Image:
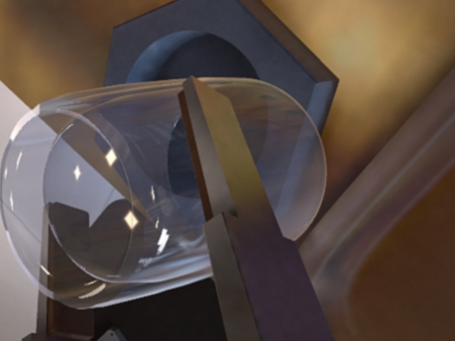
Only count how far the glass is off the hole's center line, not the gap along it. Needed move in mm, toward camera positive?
-21 mm
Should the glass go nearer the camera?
No
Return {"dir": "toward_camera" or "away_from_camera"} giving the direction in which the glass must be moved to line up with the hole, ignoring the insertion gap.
{"dir": "away_from_camera"}
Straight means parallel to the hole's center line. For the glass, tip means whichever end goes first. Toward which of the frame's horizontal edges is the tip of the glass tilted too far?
Toward the bottom edge
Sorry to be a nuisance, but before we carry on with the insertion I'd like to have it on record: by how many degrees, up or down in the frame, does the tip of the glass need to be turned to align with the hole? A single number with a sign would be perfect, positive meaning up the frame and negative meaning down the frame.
+5°
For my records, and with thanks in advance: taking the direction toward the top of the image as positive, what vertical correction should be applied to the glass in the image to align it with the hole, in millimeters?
+29 mm
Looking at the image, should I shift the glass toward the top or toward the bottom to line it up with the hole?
Shift it toward the top of the image.
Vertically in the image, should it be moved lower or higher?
Higher
